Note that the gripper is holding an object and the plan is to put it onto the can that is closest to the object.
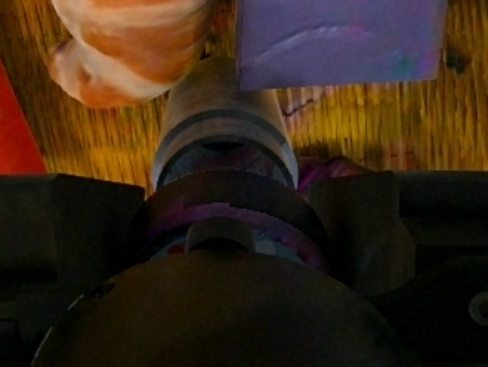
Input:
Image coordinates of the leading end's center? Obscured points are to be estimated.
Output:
(225, 258)
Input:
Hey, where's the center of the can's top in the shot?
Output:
(224, 199)
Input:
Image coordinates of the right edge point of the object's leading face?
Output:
(330, 258)
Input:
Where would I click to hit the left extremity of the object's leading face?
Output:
(124, 258)
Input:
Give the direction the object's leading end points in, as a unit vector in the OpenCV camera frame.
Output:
[0.09, -0.34, 0.94]
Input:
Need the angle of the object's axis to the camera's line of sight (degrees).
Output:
36 degrees
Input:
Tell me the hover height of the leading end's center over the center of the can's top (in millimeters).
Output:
28.5 mm
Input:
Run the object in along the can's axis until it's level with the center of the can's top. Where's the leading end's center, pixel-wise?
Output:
(224, 201)
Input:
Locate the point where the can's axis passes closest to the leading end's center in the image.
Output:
(226, 256)
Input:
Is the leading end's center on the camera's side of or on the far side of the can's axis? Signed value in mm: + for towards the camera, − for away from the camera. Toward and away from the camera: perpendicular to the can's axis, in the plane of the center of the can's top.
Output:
-0.5
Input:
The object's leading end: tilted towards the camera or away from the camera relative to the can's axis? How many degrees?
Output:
Towards, 3 degrees
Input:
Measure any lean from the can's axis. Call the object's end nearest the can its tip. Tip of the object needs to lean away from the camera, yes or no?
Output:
Yes
